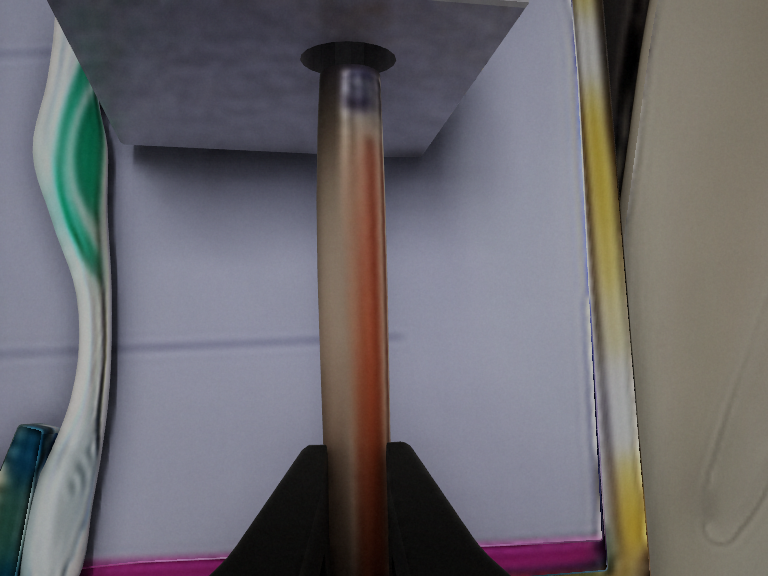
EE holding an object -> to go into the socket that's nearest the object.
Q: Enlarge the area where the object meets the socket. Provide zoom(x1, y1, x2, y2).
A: zoom(220, 0, 500, 280)
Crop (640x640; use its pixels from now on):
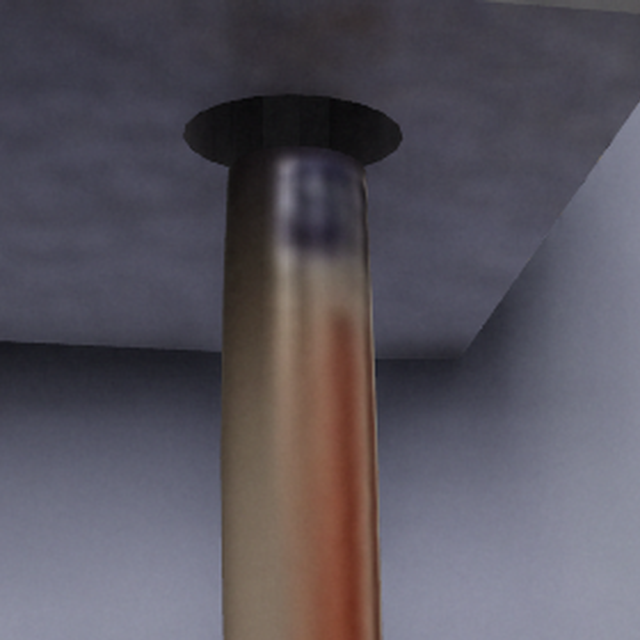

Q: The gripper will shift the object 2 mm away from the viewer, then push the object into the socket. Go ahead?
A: Yes. It's already straight, so go ahead.

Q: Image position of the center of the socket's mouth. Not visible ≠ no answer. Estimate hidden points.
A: [293, 137]

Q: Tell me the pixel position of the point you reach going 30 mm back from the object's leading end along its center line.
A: [305, 609]

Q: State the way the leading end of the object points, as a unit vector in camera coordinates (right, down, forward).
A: [-0.02, -0.99, 0.15]

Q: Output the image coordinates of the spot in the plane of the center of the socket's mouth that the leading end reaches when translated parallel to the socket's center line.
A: [296, 125]

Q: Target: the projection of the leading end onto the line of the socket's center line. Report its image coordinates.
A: [292, 182]

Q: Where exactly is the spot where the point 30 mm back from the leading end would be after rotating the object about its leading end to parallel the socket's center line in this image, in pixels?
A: [293, 610]

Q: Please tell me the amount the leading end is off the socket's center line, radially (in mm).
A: 2 mm

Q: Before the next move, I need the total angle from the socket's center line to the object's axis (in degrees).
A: 2 degrees
